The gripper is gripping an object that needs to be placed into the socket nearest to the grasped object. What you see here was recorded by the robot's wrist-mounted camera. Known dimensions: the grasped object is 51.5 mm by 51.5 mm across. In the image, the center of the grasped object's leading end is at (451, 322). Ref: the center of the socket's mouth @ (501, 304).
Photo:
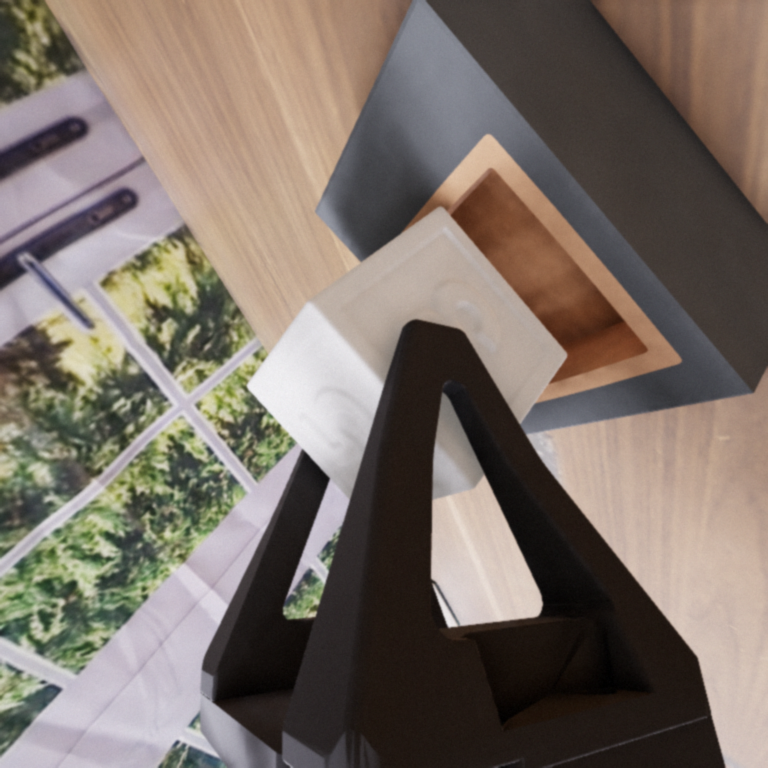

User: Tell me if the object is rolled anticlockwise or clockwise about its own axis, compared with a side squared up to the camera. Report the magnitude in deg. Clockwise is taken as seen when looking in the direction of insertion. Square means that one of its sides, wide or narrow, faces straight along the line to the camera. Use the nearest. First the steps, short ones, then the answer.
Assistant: Across its leading end, its midline runs from (394, 257) to (506, 386)
Square to the camera, that would run from (390, 261) to (511, 383)
So it's rolled about 5° clockwise
Answer: 5° clockwise
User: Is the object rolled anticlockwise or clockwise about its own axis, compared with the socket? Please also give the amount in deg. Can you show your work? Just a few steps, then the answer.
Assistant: Across its leading end, its midline runs from (394, 257) to (506, 386)
Matched to the socket, that would run from (395, 256) to (505, 386)
So it's rolled about 1° anticlockwise
Answer: 1° anticlockwise
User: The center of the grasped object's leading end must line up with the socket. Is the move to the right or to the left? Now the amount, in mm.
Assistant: 7.1 mm right
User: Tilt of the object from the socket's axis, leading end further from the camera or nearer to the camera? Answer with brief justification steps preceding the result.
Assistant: If it were straight, the object would be seen about 56° from end-on
It's seen about 45° from end-on
Its back end leans 56 - 45 = 11° nearer to the camera, so its leading end points further from the camera
Answer: Further
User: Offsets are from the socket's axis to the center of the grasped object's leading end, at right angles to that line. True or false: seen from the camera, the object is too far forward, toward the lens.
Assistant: False
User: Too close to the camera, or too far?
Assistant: Too far.
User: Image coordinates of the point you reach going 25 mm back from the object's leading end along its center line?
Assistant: (403, 369)
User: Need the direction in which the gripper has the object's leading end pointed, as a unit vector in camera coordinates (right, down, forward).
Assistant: [0.59, -0.58, 0.57]
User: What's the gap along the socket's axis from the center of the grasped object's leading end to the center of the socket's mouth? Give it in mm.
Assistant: 7.3 mm
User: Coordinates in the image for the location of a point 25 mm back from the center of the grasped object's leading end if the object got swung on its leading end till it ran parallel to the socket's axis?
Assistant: (398, 377)
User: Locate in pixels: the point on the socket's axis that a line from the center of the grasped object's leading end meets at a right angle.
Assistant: (487, 320)
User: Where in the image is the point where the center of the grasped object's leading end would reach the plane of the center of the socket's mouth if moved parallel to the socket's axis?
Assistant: (464, 307)
